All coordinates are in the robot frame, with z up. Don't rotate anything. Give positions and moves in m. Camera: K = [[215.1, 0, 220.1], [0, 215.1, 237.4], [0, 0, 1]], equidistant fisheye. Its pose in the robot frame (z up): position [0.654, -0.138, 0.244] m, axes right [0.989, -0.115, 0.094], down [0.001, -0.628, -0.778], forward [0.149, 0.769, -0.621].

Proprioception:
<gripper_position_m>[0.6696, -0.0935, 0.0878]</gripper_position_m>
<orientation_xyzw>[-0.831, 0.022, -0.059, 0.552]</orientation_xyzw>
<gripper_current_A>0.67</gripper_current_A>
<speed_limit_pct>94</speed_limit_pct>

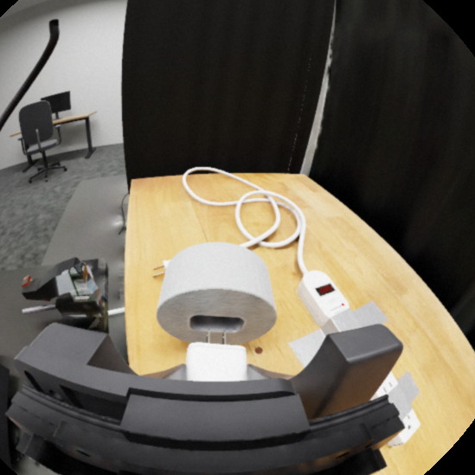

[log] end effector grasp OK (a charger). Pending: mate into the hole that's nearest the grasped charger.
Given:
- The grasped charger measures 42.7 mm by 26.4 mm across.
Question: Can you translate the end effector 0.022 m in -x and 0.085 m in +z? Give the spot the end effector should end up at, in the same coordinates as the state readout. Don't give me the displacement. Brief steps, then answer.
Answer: Now at [0.6696, -0.0935, 0.0878]
Move by [-0.0220, 0.0000, 0.0850]
x: 0.6696 - 0.0220 = 0.6476
y: -0.0935 + 0.0000 = -0.0935
z: 0.0878 + 0.0850 = 0.1728
Answer: [0.6476, -0.0935, 0.1728]
